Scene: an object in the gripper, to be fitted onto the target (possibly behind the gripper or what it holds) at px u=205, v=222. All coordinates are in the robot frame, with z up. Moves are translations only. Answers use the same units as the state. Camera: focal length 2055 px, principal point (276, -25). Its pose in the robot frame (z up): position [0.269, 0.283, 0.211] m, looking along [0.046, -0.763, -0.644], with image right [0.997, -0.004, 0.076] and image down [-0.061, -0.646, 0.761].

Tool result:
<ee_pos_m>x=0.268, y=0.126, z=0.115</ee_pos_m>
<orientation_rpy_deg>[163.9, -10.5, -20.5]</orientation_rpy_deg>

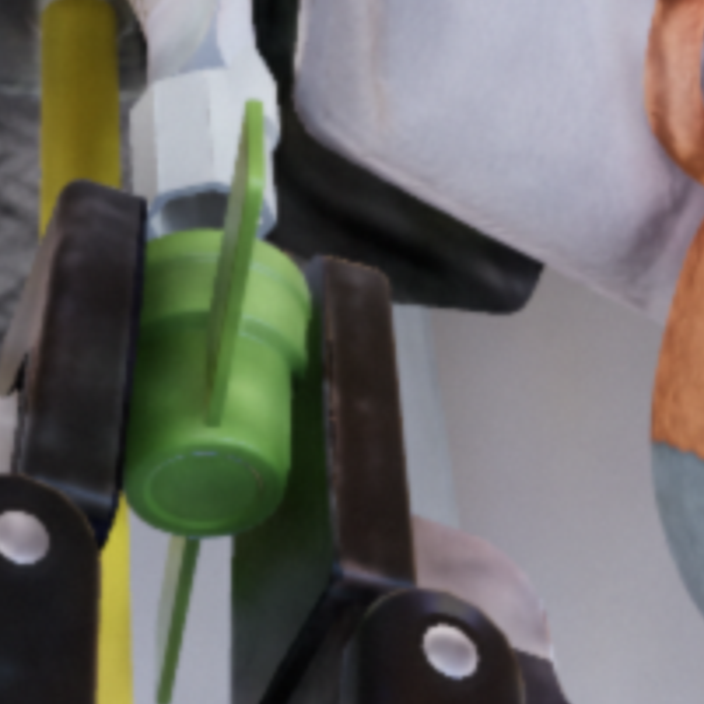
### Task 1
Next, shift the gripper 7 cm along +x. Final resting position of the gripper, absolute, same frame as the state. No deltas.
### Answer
x=0.338, y=0.126, z=0.115
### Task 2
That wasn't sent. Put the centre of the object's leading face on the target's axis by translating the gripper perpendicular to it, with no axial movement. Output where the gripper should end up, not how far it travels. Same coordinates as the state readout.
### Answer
x=0.269, y=0.126, z=0.115
